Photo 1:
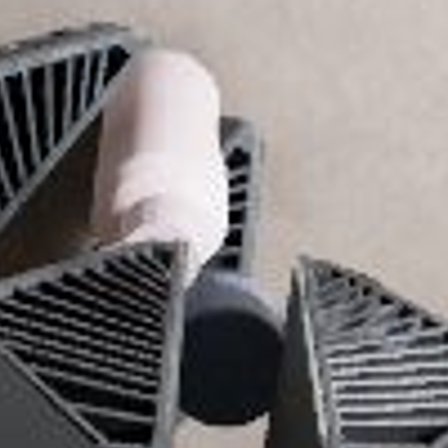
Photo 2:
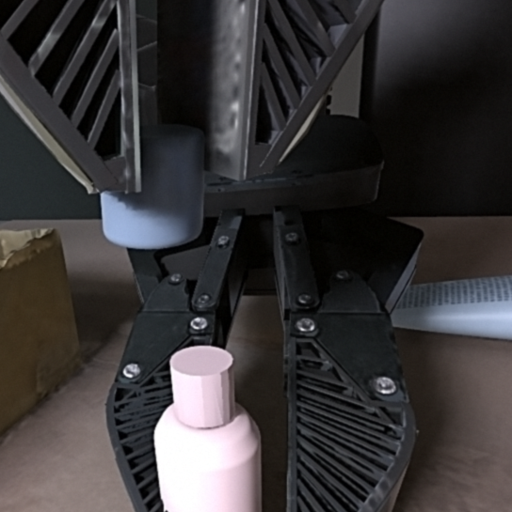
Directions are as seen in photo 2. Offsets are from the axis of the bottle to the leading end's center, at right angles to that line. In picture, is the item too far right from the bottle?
No
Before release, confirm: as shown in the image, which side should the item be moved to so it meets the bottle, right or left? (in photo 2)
Right
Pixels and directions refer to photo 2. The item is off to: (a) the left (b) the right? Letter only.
a
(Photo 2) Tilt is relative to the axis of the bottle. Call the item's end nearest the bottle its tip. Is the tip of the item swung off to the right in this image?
No.
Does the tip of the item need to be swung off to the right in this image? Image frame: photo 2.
Yes.
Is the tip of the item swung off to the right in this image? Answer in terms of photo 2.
No.
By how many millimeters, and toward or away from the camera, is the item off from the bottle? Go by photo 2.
6.0 mm toward the camera.
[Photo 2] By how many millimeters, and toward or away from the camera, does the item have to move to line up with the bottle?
6.0 mm away from the camera.
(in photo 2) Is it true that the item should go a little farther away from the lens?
Yes
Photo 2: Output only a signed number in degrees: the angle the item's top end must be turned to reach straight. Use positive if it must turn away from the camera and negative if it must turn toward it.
6
